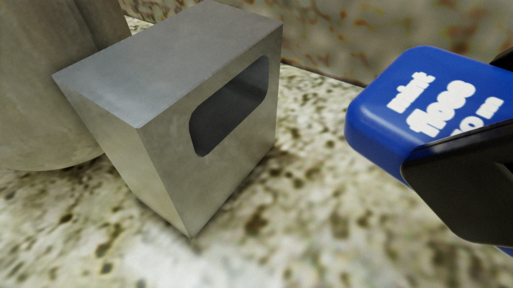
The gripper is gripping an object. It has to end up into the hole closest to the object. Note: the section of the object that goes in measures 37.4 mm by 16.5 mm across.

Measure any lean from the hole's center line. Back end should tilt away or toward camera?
away
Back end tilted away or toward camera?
toward
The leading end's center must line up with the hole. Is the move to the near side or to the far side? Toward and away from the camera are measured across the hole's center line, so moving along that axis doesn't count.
near side
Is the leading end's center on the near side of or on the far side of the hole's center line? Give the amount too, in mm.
8 mm to the far side
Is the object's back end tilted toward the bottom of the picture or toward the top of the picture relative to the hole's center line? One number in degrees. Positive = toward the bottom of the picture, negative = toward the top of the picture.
7
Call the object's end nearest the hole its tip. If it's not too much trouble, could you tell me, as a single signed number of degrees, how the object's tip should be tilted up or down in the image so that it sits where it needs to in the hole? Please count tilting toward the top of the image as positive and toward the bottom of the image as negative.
-7°
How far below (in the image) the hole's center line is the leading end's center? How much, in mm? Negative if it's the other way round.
-21
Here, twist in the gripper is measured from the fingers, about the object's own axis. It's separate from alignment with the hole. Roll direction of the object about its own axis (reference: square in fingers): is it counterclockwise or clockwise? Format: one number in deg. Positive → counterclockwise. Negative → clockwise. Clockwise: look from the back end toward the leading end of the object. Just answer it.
2
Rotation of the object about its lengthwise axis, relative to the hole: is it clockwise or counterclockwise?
counterclockwise
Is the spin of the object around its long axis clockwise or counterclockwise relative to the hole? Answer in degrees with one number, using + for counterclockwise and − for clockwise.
13
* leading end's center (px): (373, 89)
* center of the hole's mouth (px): (235, 104)
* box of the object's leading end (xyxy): [339, 46, 407, 131]
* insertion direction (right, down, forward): [-0.82, -0.43, 0.38]
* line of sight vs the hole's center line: 60°
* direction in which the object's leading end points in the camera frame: [-0.66, -0.54, 0.52]
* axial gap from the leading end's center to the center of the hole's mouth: 38 mm
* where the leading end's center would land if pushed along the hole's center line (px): (267, 51)
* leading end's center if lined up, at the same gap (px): (338, 153)
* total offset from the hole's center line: 22 mm
